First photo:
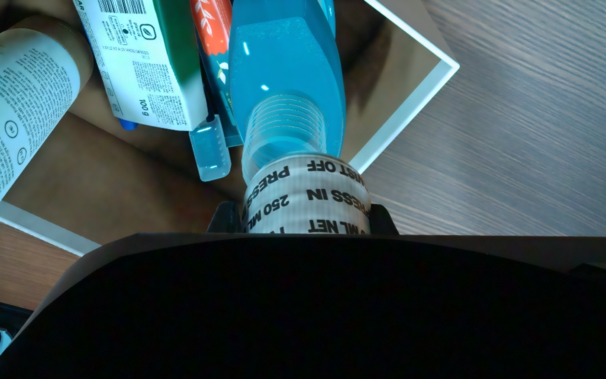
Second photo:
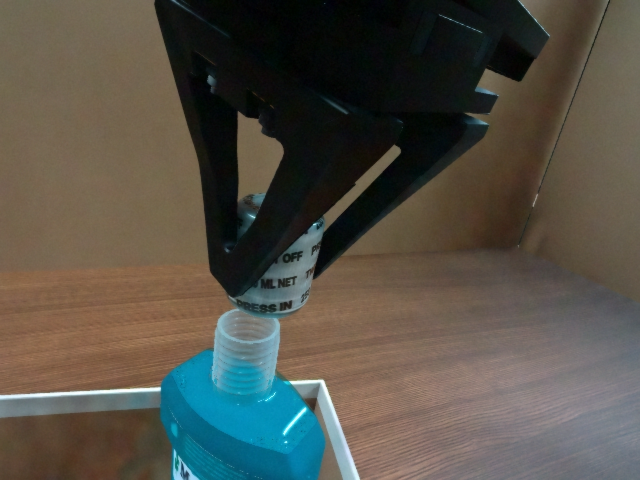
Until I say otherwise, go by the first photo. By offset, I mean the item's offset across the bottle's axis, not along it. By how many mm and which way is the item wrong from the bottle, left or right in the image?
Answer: 7 mm right
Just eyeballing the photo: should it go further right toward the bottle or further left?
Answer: It should go further left.
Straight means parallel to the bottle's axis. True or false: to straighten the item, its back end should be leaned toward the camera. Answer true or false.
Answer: true
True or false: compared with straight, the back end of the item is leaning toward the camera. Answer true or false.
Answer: false
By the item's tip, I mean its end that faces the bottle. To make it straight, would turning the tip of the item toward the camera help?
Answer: No
